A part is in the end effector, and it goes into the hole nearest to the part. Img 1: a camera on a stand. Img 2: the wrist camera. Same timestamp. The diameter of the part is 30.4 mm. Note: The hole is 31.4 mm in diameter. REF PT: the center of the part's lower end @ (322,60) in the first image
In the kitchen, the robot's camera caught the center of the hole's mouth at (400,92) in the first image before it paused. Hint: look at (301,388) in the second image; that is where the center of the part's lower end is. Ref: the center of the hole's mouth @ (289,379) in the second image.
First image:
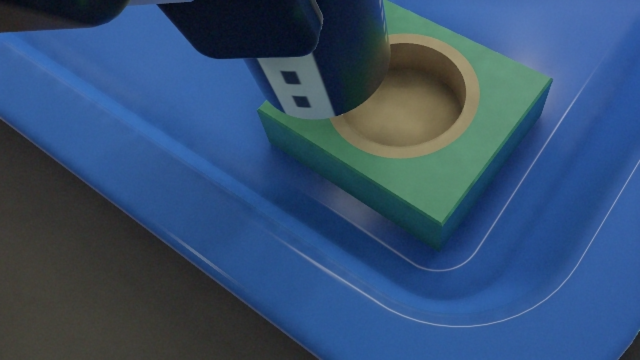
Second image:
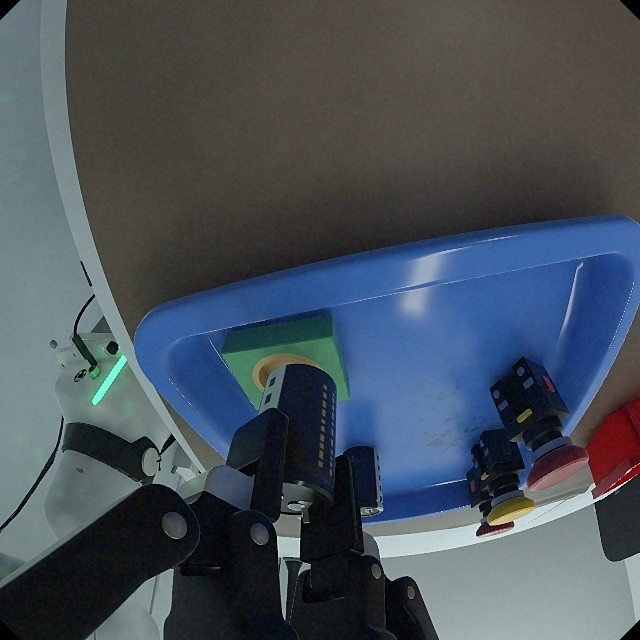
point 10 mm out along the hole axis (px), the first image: (400,66)
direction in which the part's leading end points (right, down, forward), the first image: [0.20, 0.38, 0.90]
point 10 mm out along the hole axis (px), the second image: (287,395)
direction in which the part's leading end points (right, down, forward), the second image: [0.06, -0.53, 0.85]
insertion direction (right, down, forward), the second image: [0.02, -0.62, 0.78]
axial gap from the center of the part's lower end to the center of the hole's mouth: 18.0 mm
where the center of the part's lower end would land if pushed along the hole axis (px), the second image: (303,359)
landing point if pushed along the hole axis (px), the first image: (332,107)
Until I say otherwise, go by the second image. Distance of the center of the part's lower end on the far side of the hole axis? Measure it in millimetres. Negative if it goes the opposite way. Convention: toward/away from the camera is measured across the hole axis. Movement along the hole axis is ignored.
-16.4
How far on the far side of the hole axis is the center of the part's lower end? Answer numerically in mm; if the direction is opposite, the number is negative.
-16.4
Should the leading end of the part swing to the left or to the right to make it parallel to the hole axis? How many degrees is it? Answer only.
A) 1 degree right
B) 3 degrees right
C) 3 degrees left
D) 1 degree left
C
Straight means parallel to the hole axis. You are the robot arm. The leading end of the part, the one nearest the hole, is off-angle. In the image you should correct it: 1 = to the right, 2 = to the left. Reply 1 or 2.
2
